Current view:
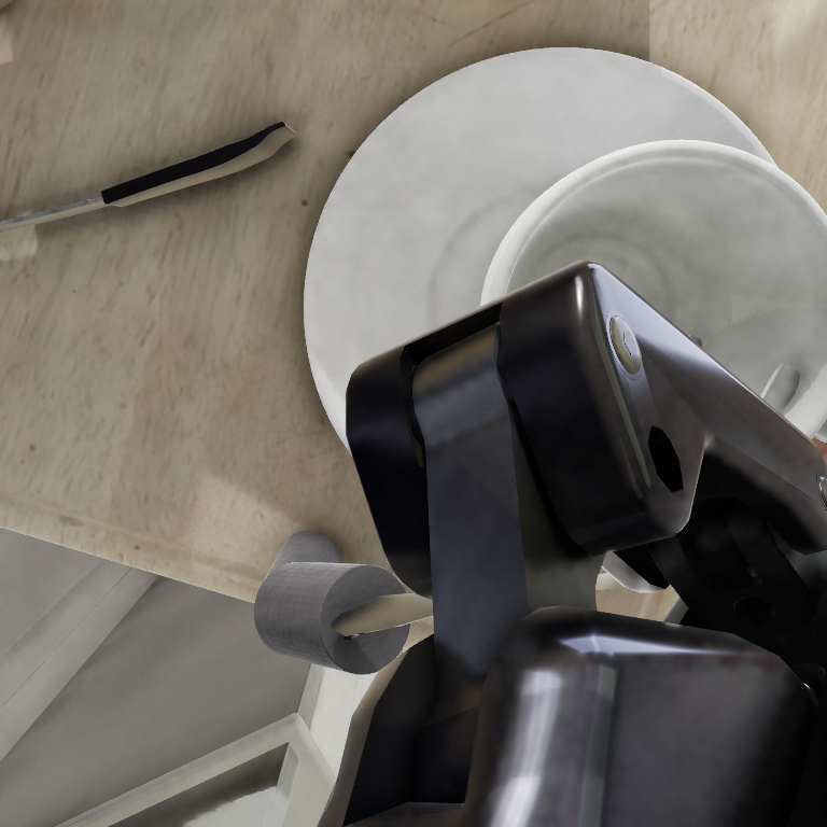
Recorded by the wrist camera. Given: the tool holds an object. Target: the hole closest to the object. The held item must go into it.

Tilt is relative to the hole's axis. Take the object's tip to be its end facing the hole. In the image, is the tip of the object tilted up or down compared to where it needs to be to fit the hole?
down
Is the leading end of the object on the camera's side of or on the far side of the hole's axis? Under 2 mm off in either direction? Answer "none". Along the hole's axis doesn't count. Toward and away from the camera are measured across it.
camera's side
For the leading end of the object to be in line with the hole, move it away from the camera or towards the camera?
away
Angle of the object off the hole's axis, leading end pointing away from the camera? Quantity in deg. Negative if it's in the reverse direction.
-1.4
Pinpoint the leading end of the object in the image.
(338, 619)
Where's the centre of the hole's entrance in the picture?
(367, 619)
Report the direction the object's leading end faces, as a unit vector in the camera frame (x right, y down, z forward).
[-0.60, 0.26, 0.76]
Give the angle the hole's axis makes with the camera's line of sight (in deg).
31.4°
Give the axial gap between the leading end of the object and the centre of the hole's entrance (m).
0.003 m
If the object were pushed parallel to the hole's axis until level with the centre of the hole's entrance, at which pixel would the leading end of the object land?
(332, 618)
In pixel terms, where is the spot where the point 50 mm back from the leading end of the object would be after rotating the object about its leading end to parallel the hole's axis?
(434, 634)
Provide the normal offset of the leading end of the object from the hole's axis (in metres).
0.012 m
